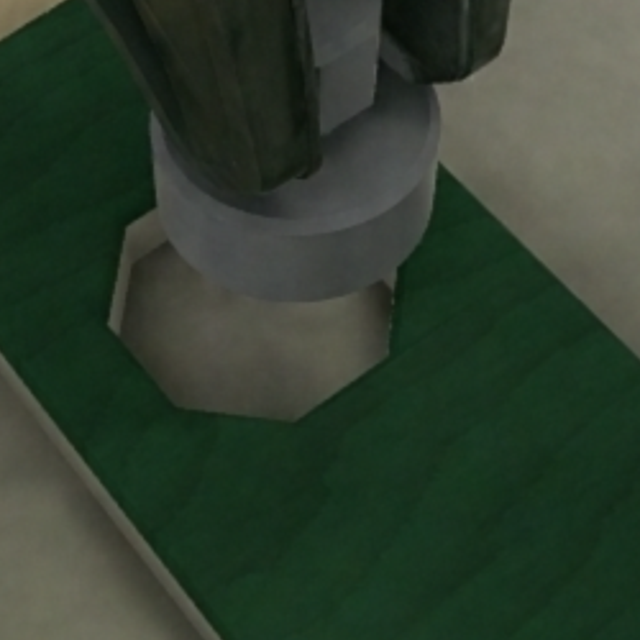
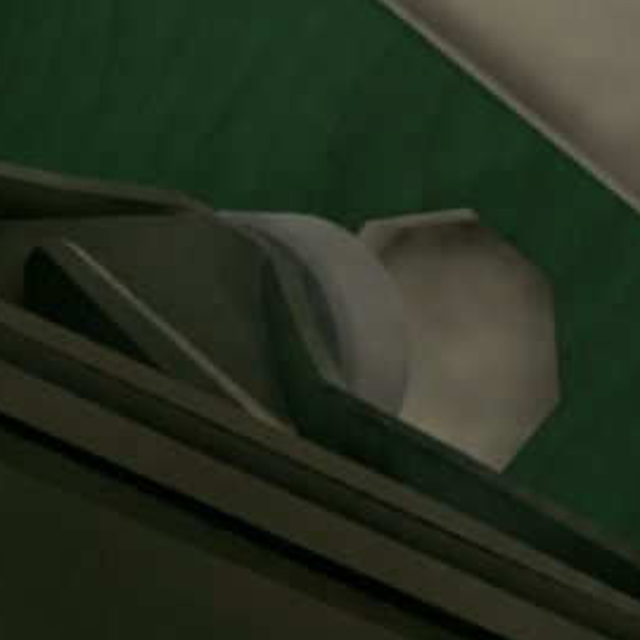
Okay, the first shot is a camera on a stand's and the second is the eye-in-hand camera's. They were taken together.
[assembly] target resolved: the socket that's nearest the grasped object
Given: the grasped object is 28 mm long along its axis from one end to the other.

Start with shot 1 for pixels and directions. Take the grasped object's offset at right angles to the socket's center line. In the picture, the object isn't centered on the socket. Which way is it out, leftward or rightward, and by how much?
Rightward, 4 mm
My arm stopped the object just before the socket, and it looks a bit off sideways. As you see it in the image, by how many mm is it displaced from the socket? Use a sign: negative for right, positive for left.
-4 mm
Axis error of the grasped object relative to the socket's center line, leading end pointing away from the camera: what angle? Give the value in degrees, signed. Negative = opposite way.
-5
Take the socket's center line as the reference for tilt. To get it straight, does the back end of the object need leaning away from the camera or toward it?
Toward the camera
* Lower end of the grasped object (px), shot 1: [293, 194]
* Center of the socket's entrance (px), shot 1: [252, 285]
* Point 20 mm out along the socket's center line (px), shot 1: [249, 184]
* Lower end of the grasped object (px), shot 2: [294, 348]
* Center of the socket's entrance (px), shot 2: [420, 350]
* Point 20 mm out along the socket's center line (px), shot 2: [323, 342]
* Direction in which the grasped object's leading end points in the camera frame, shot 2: [0.55, 0.04, 0.83]
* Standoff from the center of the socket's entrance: 18 mm
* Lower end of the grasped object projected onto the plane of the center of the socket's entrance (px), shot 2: [386, 355]
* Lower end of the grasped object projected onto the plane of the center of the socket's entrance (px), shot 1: [292, 287]
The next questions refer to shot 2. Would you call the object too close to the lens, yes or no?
No
